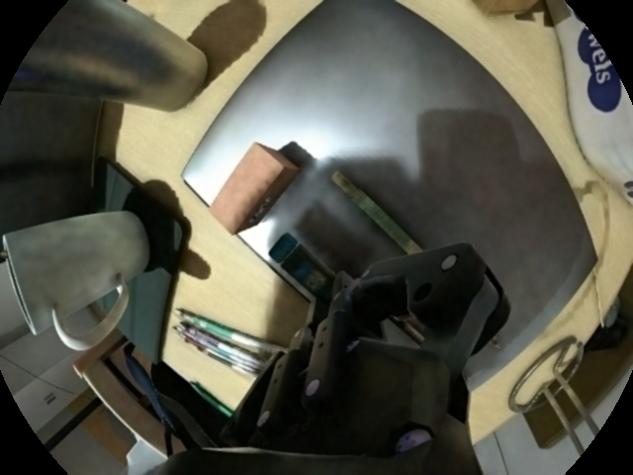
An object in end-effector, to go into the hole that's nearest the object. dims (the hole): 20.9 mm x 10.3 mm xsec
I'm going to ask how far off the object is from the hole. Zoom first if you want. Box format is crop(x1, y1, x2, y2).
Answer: crop(230, 170, 390, 330)
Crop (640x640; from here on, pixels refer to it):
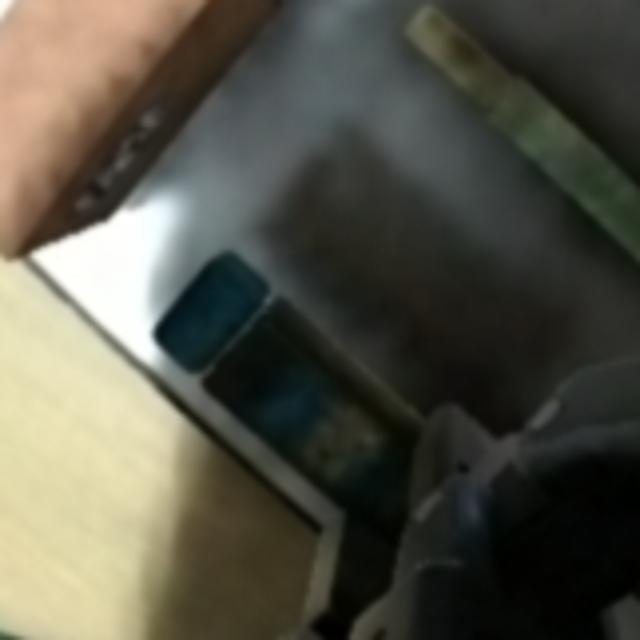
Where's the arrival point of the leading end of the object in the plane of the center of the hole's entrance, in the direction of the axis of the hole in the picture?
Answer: [94, 205]
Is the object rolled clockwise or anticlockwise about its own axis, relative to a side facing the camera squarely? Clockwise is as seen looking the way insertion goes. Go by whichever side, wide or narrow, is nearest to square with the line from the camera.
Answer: Anticlockwise
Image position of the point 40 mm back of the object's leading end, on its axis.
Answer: [370, 455]
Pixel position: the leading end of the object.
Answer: [185, 290]
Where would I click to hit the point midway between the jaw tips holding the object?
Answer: [434, 506]
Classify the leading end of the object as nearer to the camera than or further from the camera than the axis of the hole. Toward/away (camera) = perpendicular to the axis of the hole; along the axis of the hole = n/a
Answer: Further
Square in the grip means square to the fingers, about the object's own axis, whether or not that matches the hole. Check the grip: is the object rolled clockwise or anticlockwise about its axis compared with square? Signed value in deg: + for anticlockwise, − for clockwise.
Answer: 9.6
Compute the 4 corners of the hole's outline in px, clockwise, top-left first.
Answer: [150, 106], [174, 103], [99, 201], [71, 211]
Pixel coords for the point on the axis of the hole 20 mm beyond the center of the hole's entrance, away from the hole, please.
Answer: [217, 243]
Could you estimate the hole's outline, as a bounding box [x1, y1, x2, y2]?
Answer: [71, 103, 174, 211]
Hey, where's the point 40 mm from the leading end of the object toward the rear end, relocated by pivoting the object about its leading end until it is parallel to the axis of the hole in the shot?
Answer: [370, 456]
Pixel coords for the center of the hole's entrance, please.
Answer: [123, 156]
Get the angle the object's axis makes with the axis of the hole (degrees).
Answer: 0.9°
